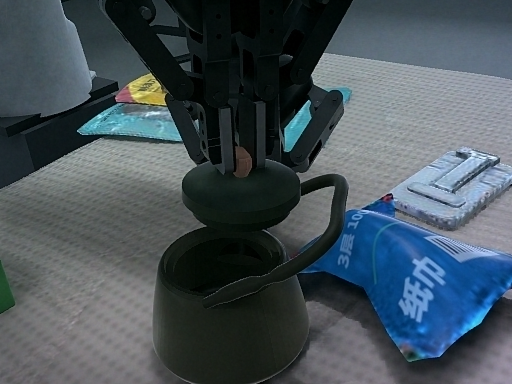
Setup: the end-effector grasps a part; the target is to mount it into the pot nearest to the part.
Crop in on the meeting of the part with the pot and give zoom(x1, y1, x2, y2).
zoom(140, 90, 390, 340)
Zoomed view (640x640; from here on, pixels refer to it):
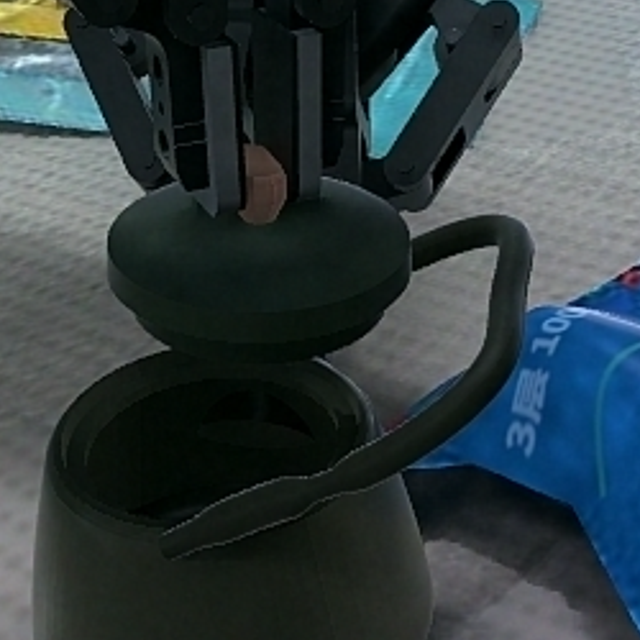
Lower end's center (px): (259, 295)
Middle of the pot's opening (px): (210, 425)
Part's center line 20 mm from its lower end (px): (258, 214)
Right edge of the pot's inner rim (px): (358, 408)
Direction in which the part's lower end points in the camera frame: [0.00, 0.88, 0.48]
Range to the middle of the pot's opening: 36.5 cm
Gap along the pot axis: 34.6 mm
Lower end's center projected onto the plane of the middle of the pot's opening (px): (272, 423)
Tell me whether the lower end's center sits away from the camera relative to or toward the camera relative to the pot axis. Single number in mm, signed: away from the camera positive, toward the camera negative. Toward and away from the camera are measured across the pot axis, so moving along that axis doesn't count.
-2.1
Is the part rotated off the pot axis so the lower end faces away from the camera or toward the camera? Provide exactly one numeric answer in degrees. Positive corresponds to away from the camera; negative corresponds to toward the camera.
-1
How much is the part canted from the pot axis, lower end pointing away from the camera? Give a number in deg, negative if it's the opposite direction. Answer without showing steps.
-1
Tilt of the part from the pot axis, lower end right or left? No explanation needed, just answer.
Left
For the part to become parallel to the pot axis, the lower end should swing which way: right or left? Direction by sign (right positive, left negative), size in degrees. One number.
5
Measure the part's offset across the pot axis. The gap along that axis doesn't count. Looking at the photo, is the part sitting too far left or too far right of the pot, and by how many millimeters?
Too far right, 14.4 mm
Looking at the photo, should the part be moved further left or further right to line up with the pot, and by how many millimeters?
Further left, 14.4 mm
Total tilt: 5°
